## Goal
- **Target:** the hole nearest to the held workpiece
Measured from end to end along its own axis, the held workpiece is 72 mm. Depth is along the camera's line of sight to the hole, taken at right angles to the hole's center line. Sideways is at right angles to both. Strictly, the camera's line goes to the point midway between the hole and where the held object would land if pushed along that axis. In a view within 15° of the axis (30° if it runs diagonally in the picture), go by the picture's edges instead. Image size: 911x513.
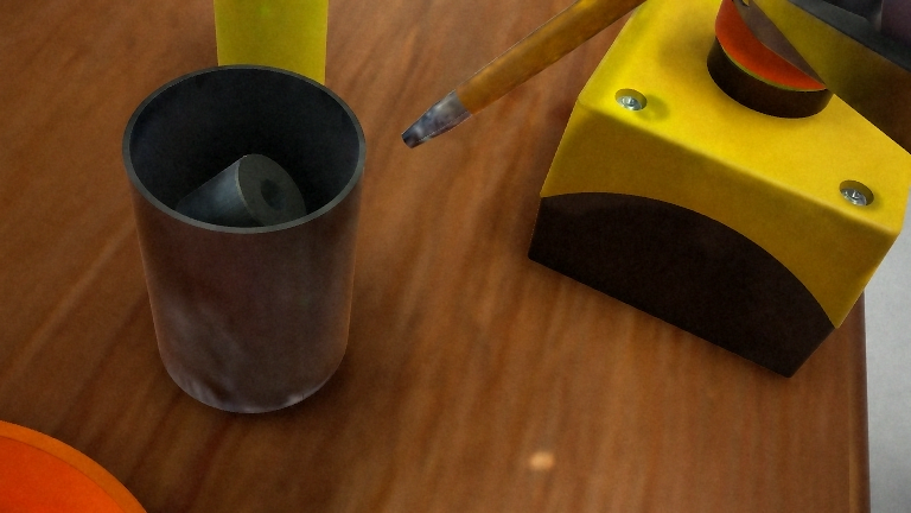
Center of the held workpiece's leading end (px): [407, 141]
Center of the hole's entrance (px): [273, 195]
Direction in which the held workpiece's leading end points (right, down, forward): [-0.80, 0.49, 0.35]
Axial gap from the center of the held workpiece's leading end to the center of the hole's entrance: 32.3 mm
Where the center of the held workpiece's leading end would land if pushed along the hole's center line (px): [278, 222]
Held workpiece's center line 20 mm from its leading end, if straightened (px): [499, 83]
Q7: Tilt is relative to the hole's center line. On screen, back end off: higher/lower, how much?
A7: Higher, 2°
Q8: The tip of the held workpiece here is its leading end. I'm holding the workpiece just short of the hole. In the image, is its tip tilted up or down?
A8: Down
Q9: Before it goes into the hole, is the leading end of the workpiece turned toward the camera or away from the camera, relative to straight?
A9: toward
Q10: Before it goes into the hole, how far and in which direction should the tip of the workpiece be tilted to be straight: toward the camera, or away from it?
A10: 5° away from the camera
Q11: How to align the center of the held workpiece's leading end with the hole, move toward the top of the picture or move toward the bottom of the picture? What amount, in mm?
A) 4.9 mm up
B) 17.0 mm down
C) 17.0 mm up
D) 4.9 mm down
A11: A
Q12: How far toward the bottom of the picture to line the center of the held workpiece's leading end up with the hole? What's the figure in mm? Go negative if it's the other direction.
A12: -4.9
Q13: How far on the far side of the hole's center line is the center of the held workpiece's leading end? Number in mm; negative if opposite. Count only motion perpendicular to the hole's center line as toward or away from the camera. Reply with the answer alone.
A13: -4.0
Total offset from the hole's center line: 6.4 mm
